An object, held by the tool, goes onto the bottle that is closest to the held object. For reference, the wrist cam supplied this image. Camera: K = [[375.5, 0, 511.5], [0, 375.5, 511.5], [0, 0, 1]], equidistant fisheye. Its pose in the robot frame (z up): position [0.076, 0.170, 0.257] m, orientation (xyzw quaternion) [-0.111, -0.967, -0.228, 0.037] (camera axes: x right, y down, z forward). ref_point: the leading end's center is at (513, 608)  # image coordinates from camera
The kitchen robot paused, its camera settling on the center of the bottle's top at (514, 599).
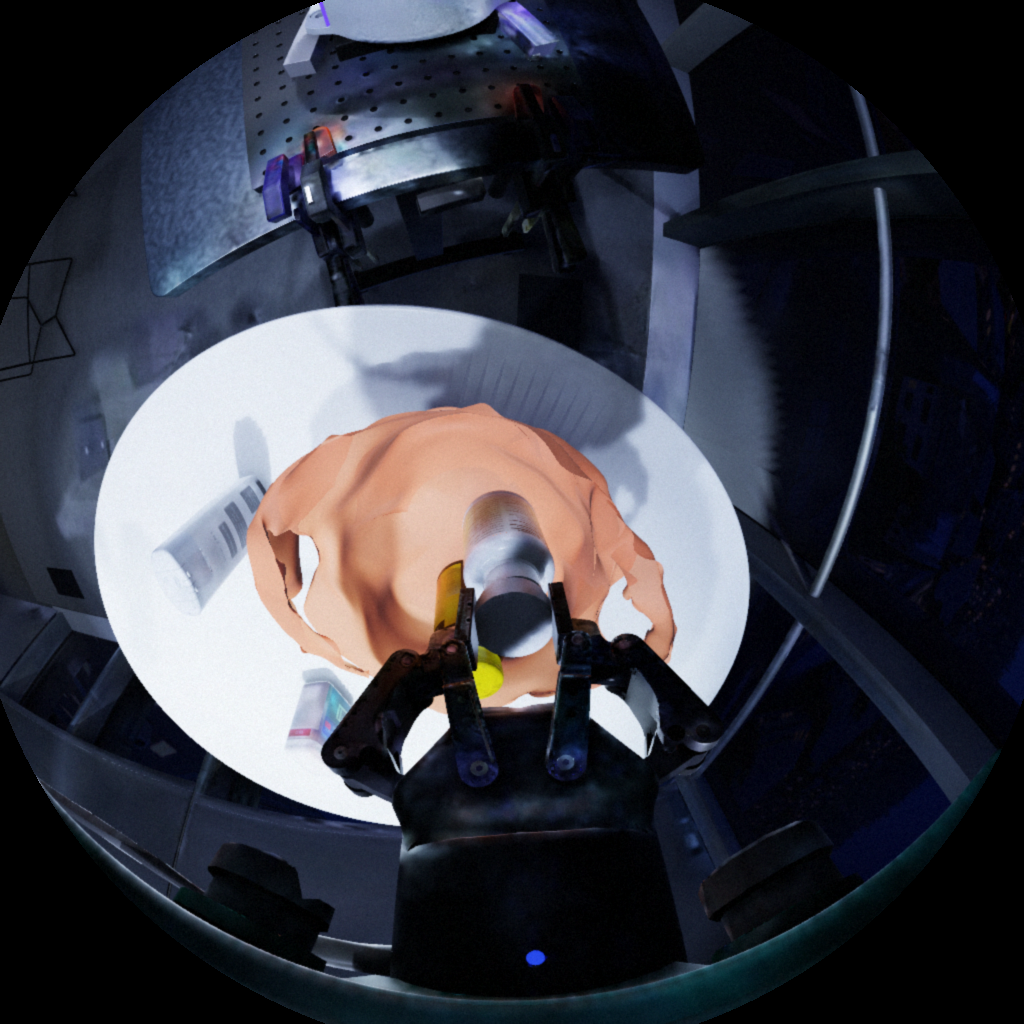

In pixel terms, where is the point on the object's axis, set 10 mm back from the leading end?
(513, 619)
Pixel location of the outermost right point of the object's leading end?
(548, 602)
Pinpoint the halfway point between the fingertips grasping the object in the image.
(512, 599)
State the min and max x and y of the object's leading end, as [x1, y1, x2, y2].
[477, 577, 548, 635]
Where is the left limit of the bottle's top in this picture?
(486, 604)
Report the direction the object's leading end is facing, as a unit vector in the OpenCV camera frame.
[-0.03, -0.33, 0.95]
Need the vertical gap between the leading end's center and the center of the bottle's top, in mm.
14
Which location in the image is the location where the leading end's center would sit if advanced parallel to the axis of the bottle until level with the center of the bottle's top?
(509, 591)
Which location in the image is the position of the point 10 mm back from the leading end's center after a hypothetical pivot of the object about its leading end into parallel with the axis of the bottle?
(515, 620)
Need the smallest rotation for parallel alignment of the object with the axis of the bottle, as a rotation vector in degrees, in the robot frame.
[-8, -4, 0]
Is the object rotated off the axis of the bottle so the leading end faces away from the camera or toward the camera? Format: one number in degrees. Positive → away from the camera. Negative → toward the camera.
+8
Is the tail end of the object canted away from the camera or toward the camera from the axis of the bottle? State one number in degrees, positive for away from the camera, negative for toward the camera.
-8
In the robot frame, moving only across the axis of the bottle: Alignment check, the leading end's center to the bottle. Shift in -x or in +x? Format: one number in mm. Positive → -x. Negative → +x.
+2
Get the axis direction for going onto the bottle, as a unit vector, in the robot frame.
[0.00, 0.00, -1.00]
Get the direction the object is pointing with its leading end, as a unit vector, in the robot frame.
[-0.07, 0.14, -0.99]
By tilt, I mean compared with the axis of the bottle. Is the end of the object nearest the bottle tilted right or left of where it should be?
right
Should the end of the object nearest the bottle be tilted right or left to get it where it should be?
left
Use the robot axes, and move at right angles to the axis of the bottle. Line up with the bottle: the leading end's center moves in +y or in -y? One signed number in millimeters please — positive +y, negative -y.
+6
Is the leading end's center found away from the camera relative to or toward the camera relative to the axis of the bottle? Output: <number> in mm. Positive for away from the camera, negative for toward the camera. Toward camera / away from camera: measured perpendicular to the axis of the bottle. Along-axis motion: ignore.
-6
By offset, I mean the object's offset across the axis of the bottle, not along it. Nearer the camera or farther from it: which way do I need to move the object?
Farther from it.
